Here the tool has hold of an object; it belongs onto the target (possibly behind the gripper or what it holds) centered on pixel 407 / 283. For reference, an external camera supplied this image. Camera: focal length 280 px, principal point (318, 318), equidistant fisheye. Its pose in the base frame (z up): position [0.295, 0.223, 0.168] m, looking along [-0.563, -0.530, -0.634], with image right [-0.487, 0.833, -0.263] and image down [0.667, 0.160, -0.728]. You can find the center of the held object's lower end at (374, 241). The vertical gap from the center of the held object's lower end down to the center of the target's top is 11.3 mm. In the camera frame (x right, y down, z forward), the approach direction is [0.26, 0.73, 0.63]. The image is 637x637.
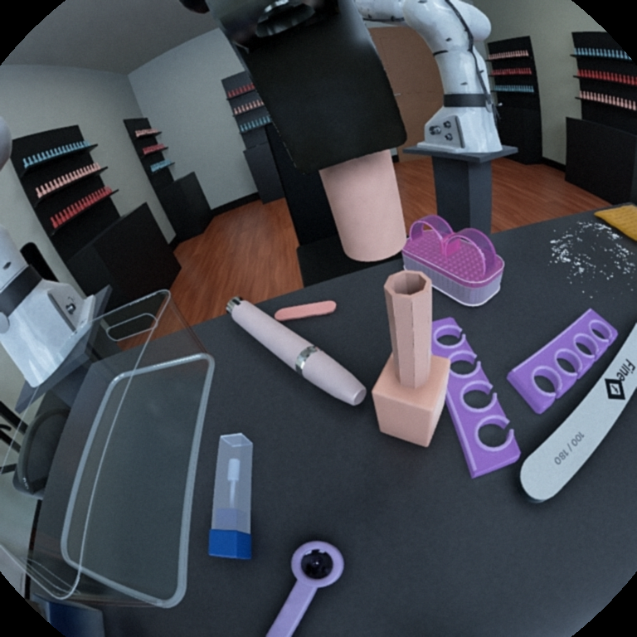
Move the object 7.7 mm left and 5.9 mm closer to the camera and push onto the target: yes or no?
No. That move goes the wrong way. Tilt the object's back end 6 degrees farther from the camera, pivoting on its lower end. Move the object 7.7 mm right and 5.9 mm closer to the camera. Then slide it straight on.
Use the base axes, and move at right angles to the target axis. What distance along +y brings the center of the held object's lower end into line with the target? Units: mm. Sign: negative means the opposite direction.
+9.3
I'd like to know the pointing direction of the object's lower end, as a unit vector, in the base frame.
[-0.10, -0.01, -0.99]
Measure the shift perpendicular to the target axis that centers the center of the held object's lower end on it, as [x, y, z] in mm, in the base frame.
[2.6, 9.3, 0.0]
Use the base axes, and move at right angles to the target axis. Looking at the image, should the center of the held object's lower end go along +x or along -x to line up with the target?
+x
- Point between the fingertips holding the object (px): (351, 143)
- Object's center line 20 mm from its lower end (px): (358, 175)
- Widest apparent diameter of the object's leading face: 64 px
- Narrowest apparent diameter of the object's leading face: 35 px
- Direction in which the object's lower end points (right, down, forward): [0.30, 0.65, 0.69]
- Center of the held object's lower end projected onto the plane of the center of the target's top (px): (380, 274)
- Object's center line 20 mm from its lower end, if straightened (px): (360, 173)
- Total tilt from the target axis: 6 degrees
